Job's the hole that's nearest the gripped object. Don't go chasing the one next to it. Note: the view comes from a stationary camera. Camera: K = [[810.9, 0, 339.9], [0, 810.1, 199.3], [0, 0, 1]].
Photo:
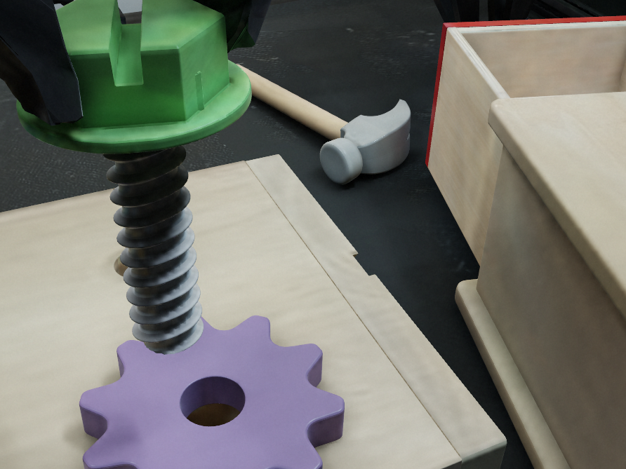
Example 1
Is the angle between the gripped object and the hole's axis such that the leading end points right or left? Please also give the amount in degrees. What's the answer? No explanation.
1 degree right

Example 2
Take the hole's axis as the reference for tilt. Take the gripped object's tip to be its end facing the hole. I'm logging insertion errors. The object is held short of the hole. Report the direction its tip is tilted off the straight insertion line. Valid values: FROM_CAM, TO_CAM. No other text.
TO_CAM

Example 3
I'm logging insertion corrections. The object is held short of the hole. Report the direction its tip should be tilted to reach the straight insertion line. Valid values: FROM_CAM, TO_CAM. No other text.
FROM_CAM

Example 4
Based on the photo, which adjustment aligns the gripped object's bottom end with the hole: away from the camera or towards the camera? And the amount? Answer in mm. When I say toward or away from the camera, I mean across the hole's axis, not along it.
4.7 mm away

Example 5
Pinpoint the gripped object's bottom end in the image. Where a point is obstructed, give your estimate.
[173, 333]

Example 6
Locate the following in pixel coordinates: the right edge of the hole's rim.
[245, 396]

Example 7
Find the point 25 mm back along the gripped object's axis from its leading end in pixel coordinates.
[158, 218]

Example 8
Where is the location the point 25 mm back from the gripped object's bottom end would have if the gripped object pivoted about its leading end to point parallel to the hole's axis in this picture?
[162, 223]

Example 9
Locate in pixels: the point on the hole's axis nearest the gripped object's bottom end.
[207, 312]
